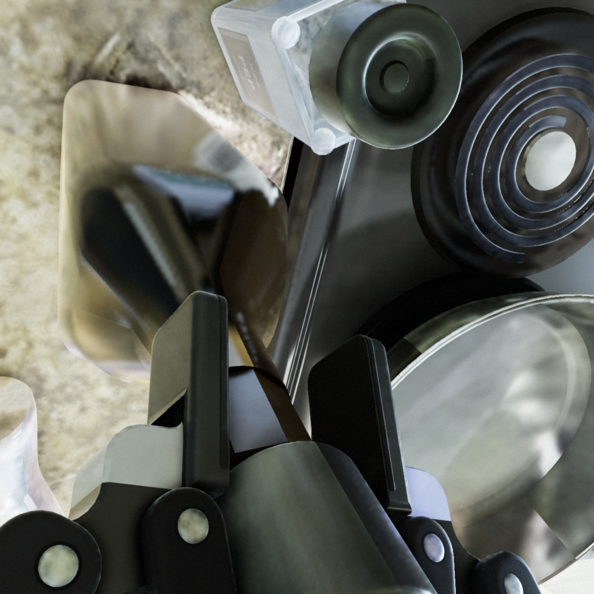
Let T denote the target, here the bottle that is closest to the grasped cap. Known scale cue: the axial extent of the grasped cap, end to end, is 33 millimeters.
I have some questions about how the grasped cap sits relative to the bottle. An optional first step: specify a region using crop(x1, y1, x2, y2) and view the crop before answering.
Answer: crop(130, 344, 380, 594)
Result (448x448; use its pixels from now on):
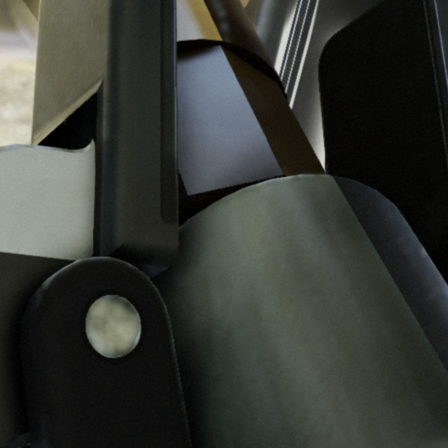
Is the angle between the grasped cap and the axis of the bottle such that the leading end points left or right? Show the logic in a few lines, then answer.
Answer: Leading end at (268, 288)
10 mm back along its center line: (303, 364)
If it were straight, that would be at (299, 362)
The difference has a component of 2.9 px right
At about 10.72 px/mm, that's 2.9 / 10.72 = 0.3 mm
Its back end leans asin(0.3 / 10) = 2° that way, so its leading end points left
Answer: left
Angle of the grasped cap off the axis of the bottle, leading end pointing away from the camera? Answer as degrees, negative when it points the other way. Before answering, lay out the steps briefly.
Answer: If it were straight, the grasped cap would be seen about 46° from end-on
It's seen about 50° from end-on
Its back end leans 50 - 46 = 4° away from the camera, so its leading end points toward the camera
Answer: -4
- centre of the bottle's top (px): (239, 275)
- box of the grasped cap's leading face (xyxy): [120, 166, 406, 399]
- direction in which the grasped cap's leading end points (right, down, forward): [-0.35, -0.45, 0.82]
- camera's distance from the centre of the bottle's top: 12.4 cm
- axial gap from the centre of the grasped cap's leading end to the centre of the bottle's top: 3.1 mm
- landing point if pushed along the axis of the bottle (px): (260, 267)
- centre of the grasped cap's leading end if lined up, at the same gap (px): (248, 297)
